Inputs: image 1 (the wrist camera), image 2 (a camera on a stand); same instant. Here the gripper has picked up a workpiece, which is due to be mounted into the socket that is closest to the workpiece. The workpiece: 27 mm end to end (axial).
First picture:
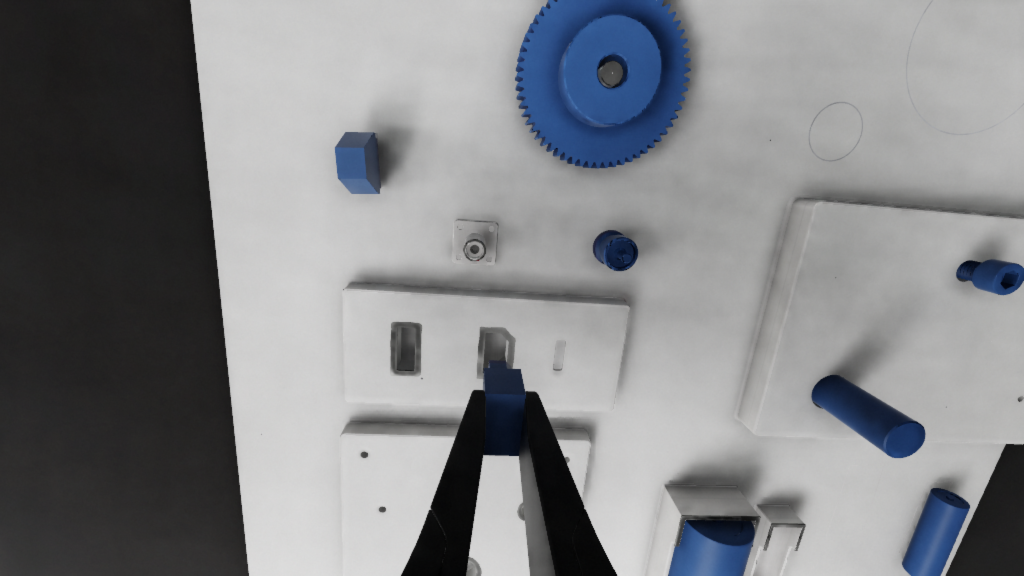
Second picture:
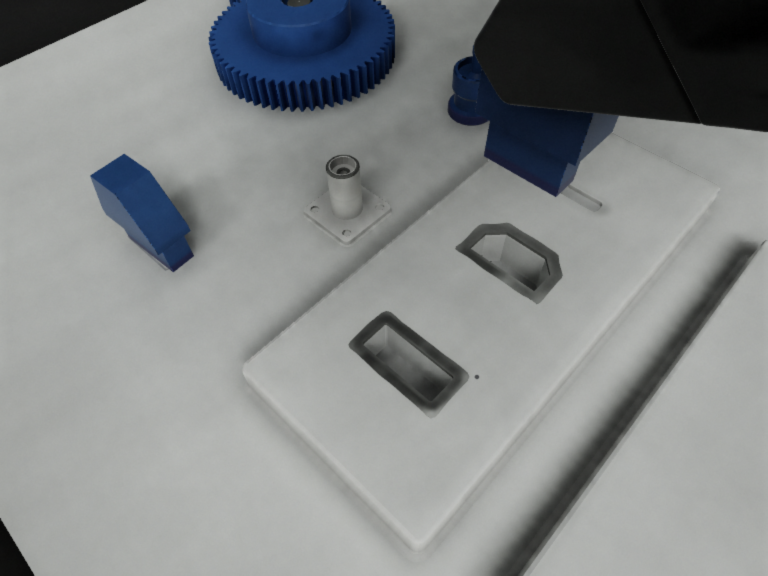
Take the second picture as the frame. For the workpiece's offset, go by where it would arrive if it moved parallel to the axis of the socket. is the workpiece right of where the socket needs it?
no

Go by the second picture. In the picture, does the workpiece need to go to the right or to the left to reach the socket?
It needs to go to the right.

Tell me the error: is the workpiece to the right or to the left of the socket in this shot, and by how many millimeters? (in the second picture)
To the left, 1.6 millimeters
